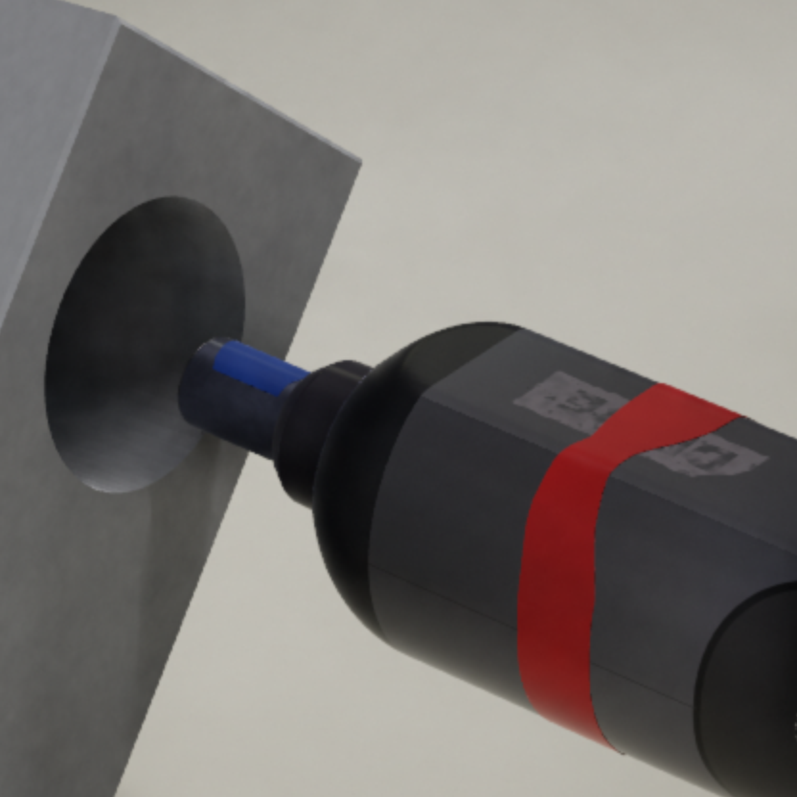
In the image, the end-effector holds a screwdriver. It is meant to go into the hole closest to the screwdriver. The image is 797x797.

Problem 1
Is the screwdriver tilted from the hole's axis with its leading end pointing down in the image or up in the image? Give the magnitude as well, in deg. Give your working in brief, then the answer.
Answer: Leading end at (207, 380)
50 mm back along its center line: (576, 539)
If it were straight, that would be at (575, 501)
The difference has a component of 36.3 px down in the image
At about 9.71 px/mm, that's 36.3 / 9.71 = 3.7 mm
Its tail end leans asin(3.7 / 50) = 4° that way, so its leading end points up in the image
Final answer: 4 deg up
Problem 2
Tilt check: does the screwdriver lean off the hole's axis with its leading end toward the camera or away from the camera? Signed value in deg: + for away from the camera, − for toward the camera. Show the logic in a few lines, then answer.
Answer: If it were straight, the screwdriver would be seen about 53° from end-on
It's seen about 56° from end-on
Its tail end leans 56 - 53 = 3° away from the camera, so its leading end points toward the camera
Final answer: -3
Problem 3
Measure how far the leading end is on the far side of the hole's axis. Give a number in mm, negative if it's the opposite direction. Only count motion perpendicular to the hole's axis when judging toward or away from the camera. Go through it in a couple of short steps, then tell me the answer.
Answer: Leading end at (207, 380), hole at (146, 345)
Gap along the axis ≈ 2.0 mm
Pushed straight in, it lands at (193, 375)
Its miss has a component of 53.7 px away from the camera
Scale that way ≈ 5.68 px/mm
Offset = 53.7 / 5.68 = 9.5 mm
Final answer: 9.5
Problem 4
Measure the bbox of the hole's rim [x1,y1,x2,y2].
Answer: [44, 196, 244, 492]
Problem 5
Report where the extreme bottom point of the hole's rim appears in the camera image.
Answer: (98, 490)
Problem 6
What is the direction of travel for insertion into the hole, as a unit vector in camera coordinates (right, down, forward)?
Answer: [-0.76, -0.25, 0.60]
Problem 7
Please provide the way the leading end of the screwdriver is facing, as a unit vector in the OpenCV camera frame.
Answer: [-0.76, -0.33, 0.56]
